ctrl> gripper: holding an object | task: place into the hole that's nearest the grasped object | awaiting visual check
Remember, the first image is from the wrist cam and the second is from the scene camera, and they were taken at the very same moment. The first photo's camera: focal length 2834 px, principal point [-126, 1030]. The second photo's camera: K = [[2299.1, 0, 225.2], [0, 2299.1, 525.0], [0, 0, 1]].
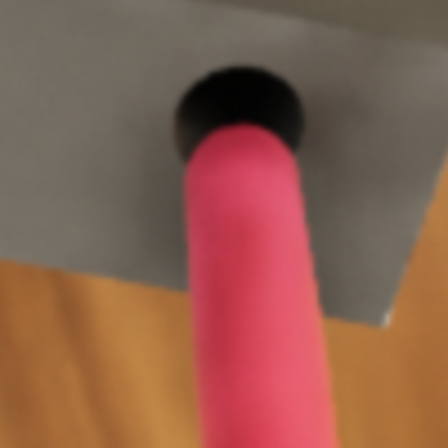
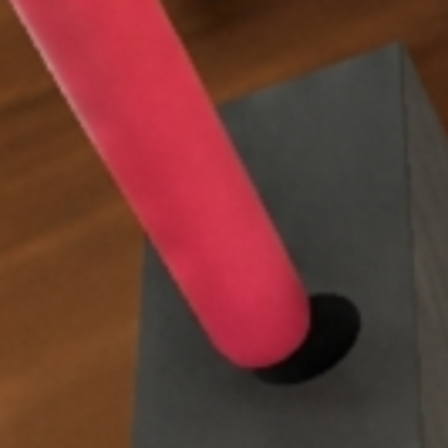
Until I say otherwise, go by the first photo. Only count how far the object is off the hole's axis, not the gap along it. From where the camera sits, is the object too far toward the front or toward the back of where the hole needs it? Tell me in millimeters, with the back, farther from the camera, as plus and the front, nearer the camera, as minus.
+2.4 mm
